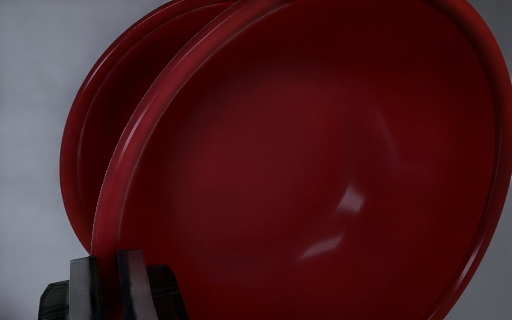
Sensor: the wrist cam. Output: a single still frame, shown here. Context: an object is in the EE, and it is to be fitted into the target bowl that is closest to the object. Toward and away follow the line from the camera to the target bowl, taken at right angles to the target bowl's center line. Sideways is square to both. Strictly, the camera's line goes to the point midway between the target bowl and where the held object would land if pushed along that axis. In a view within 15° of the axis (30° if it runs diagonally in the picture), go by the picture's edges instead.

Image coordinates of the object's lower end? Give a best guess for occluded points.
(263, 166)
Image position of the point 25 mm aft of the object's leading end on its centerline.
(294, 188)
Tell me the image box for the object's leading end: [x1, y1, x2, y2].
[157, 56, 350, 263]
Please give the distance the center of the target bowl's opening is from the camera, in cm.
25.0 cm
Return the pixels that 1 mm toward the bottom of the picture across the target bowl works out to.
2.1
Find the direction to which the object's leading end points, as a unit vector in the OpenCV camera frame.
[-0.47, -0.33, 0.82]
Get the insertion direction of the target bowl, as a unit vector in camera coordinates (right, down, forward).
[-0.42, -0.40, 0.82]
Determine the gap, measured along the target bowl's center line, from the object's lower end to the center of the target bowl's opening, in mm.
30
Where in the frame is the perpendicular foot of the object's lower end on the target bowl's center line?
(267, 190)
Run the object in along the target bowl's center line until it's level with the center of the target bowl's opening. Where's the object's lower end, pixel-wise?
(235, 139)
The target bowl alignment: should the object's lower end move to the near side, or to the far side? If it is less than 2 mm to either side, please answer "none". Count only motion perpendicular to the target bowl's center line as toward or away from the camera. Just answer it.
far side
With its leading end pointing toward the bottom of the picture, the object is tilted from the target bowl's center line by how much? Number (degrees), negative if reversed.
5
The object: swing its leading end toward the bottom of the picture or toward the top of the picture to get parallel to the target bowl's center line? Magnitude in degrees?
5° up
